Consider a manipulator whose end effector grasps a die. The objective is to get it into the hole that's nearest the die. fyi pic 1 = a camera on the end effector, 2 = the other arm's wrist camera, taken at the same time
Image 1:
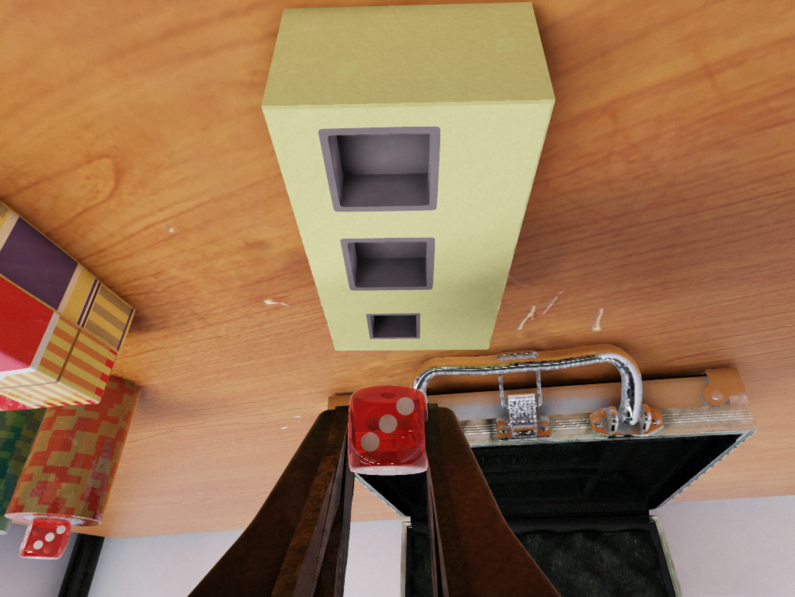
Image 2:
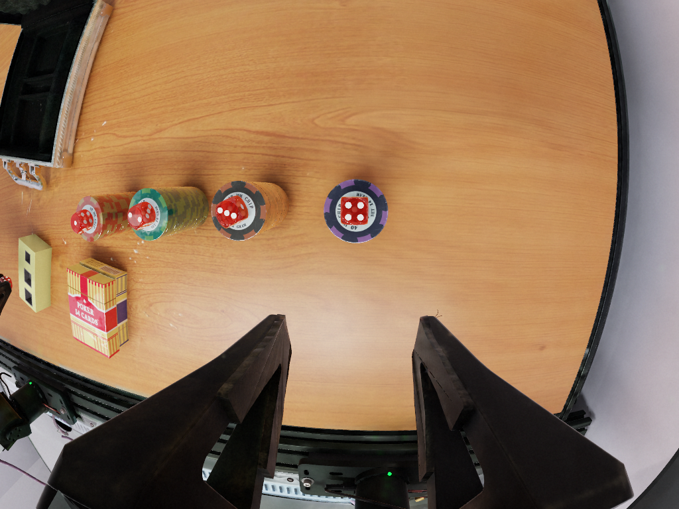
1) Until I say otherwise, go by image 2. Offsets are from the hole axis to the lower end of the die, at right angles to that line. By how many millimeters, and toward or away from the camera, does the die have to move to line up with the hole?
0.9 mm away from the camera.

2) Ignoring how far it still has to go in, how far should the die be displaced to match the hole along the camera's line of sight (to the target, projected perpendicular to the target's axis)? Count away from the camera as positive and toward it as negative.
+0.9 mm

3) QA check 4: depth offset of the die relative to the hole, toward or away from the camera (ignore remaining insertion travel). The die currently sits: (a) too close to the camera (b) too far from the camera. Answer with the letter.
a

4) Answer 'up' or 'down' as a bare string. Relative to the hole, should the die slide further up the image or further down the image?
down

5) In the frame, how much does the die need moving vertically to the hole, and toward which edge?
1.7 mm, toward the bottom edge

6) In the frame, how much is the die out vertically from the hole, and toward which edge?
1.7 mm, toward the top edge

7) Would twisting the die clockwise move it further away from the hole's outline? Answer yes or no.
Yes

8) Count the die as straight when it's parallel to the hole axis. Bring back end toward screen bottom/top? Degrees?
Toward screen bottom, 6°

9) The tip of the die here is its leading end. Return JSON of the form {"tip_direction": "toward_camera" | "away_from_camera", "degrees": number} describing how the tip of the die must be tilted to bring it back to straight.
{"tip_direction": "toward_camera", "degrees": 3}

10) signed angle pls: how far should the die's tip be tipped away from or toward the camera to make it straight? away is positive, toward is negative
-3°
